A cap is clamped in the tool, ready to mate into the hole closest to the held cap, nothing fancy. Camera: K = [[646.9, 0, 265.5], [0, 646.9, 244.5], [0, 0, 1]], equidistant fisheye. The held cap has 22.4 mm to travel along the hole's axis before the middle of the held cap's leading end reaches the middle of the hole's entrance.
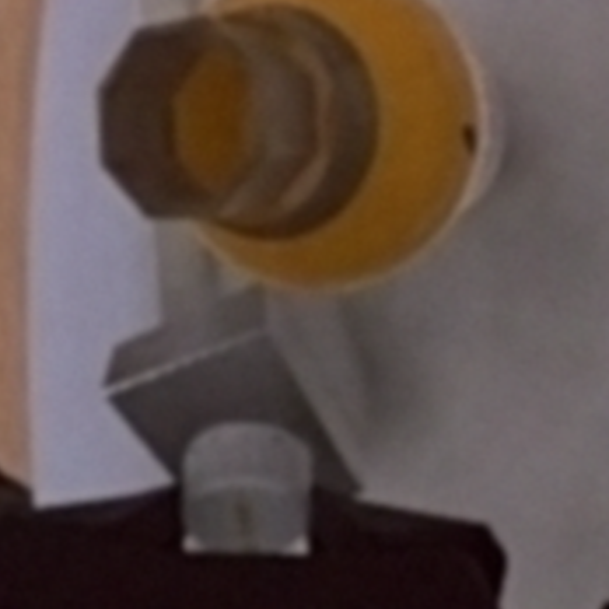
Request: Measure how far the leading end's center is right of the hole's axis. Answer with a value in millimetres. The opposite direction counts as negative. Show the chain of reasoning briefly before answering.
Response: Leading end at (247, 465), hole at (251, 462)
Gap along the axis ≈ 22.4 mm
Pushed straight in, it lands at (247, 407)
Its miss has a component of 3.8 px left
Scale that way ≈ 3.45 px/mm
Offset = 3.8 / 3.45 = 1.1 mm
=> -1.1
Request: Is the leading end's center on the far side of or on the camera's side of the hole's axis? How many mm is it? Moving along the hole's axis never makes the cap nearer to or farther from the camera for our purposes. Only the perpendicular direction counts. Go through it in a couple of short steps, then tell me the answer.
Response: Leading end at (247, 465), hole at (251, 462)
Gap along the axis ≈ 22.4 mm
Pushed straight in, it lands at (247, 407)
Its miss has a component of 55.4 px towards the camera
Scale that way ≈ 2.43 px/mm
Offset = 55.4 / 2.43 = 22.8 mm
=> 22.8 mm to the camera's side
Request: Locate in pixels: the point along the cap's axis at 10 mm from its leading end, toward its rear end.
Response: (246, 494)
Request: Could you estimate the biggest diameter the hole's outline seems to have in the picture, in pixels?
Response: 121
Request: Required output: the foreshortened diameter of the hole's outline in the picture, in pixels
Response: 81
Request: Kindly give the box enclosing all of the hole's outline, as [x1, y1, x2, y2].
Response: [191, 418, 311, 500]
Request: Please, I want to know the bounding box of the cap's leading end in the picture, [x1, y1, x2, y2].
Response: [186, 421, 309, 503]
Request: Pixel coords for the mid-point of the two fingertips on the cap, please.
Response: (246, 506)
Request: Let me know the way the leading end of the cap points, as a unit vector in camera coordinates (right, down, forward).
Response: [0.00, -0.46, 0.89]
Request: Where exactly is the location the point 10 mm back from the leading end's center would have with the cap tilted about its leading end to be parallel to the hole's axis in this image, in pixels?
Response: (247, 494)
